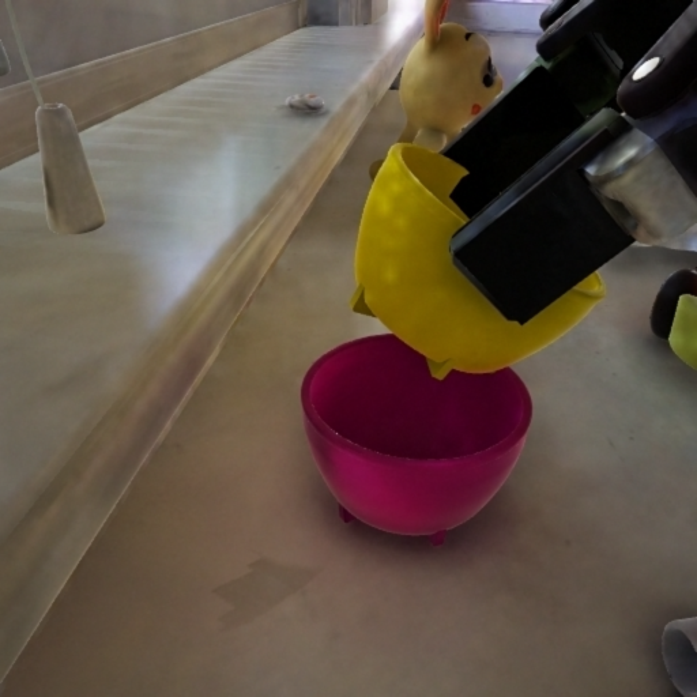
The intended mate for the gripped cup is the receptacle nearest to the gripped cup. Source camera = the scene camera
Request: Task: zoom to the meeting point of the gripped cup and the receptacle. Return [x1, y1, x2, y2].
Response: [210, 210, 560, 560]
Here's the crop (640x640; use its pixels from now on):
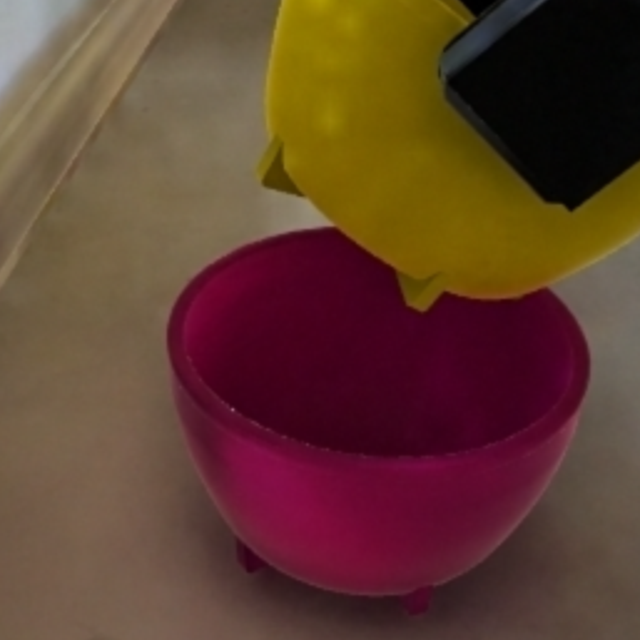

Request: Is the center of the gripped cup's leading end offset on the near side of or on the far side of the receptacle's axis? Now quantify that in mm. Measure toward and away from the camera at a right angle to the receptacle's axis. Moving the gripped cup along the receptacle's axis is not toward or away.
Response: 6.1 mm to the far side

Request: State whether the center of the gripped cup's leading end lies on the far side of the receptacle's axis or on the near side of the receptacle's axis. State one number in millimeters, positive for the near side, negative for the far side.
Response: -6.1
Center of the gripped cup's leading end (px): (383, 214)
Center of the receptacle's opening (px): (377, 328)
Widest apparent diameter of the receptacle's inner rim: 391 px
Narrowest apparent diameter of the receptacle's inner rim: 223 px
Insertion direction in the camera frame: [-0.03, 0.85, 0.52]
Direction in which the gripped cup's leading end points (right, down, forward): [-0.50, 0.74, 0.45]
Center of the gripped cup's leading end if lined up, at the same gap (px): (385, 237)
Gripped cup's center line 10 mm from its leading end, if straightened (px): (389, 149)
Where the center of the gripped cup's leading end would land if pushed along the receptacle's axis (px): (375, 304)
